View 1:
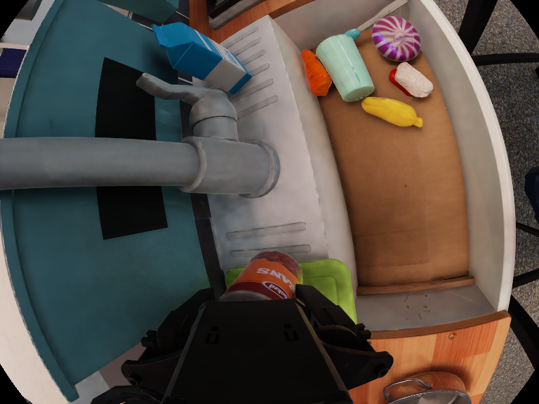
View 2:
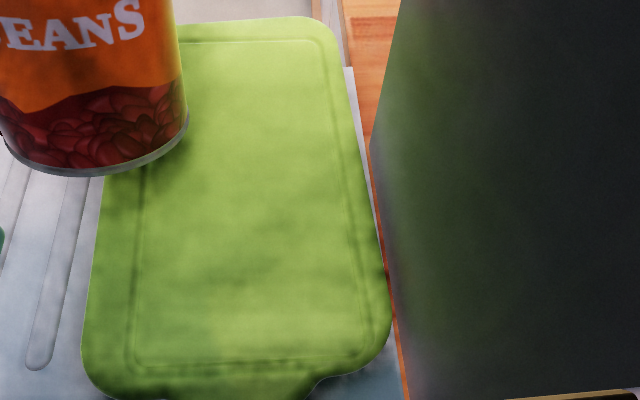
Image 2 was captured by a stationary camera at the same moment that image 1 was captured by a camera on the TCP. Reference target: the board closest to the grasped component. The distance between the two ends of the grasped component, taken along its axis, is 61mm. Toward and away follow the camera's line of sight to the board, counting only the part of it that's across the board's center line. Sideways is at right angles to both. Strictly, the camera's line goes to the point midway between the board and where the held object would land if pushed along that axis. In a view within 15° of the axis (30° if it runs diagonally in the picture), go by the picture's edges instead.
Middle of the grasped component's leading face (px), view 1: (274, 276)
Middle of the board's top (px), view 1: (278, 307)
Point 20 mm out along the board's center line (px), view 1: (266, 319)
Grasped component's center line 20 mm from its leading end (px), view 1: (268, 289)
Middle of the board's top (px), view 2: (236, 167)
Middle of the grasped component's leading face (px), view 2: (103, 121)
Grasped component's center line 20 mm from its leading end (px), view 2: (81, 50)
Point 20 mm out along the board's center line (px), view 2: (224, 122)
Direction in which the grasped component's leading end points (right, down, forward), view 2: [-0.11, 0.69, 0.71]
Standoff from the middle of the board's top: 1.05 cm
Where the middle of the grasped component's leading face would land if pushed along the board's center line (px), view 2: (118, 145)
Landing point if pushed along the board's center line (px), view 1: (280, 272)

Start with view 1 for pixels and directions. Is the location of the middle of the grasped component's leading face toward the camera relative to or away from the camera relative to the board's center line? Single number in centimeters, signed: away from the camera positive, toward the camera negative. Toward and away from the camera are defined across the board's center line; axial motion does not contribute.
-2.83

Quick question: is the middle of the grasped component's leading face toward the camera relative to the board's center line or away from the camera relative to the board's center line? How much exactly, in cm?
2.83 cm toward

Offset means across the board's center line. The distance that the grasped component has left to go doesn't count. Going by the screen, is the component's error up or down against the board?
The error is up on the screen.

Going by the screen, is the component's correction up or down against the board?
The correction is down on the screen.

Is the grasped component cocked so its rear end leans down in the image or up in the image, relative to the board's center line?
Down

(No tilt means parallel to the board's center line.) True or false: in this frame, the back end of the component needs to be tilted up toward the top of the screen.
True

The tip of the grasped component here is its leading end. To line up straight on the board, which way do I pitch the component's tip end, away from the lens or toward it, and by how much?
Toward the lens, 9°

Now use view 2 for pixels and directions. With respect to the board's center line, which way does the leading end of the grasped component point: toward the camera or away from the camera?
Toward
